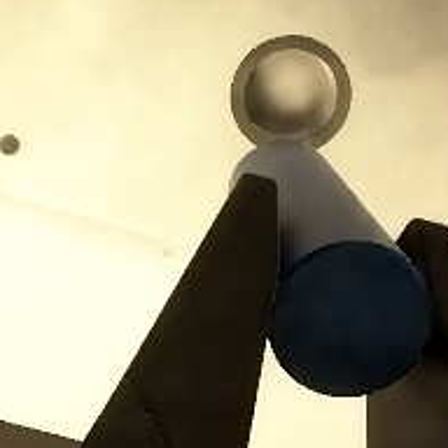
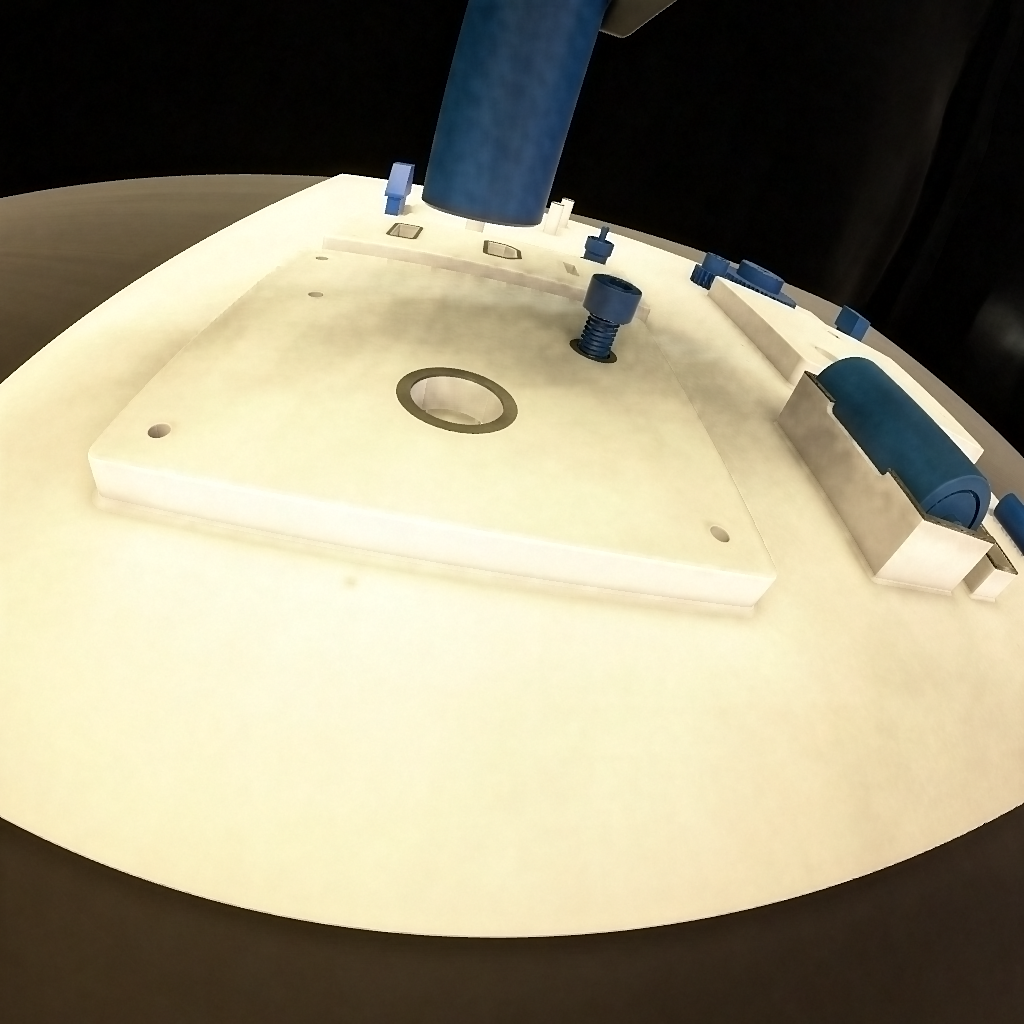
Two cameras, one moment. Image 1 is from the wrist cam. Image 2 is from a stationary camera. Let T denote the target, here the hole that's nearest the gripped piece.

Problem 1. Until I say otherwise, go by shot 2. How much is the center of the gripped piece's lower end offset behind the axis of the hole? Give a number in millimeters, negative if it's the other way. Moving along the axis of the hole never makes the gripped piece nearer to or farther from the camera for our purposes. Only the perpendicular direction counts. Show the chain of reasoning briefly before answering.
Shot 2: leading end at [481, 211], hole at [457, 397]
Shot 1: leading end at [282, 193], hole at [291, 96]
Let g be the gap along the axis, d the offset away from shot 2's camera, and s the offset to the right in shot 2
s ≈ -3.3 mm
In shot 2 it looks 25.2 mm out along the axis: 0.87 g + 0.5 d + 0.01 s = 25.2
In shot 1 it looks -10.8 mm across the axis (right is positive): 0.91 d + 0.42 s = -10.8
Solving: g = 34.9 mm, d = -10.3 mm
So: -10.3
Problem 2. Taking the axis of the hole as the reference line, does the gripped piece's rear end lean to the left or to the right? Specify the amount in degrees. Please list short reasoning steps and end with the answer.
Leading end at [481, 211]
20 mm back along its center line: [518, 69]
If it were straight, that would be at [520, 70]
The difference has a component of 2.7 px to the left
At about 8.15 px/mm, that's 2.7 / 8.15 = 0.3 mm
Its rear end leans asin(0.3 / 20) = 1° that way, so its leading end points to the right
So: left, 1°
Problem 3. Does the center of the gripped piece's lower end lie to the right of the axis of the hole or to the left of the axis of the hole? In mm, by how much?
left, 3.3 mm
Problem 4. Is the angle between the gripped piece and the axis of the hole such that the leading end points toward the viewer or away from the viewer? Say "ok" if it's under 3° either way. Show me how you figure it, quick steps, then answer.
If it were straight, the gripped piece would be seen about 80° from end-on
It's seen about 80° from end-on
Its rear end leans 80 - 80 = 0°
So: ok
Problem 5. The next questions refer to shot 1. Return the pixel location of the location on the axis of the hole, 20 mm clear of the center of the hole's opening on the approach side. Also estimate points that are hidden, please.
[310, 116]
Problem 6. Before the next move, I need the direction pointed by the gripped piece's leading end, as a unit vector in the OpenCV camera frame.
[-0.07, -0.20, 0.98]
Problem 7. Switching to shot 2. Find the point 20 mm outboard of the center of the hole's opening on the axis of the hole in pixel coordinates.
[483, 294]
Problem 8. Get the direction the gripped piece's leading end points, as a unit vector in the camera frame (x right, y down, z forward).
[-0.24, 0.72, 0.65]
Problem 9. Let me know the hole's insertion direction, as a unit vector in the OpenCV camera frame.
[-0.26, 0.72, 0.65]
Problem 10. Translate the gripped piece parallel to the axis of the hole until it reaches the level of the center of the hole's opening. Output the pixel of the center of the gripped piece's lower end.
[431, 424]
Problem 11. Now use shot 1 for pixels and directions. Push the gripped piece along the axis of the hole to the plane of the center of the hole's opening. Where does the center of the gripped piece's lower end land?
[253, 143]
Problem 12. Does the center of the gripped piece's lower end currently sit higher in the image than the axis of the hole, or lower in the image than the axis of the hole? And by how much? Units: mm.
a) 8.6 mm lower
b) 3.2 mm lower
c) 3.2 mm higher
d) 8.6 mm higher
a
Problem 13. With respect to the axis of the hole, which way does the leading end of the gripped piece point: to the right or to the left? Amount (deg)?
right, 1°
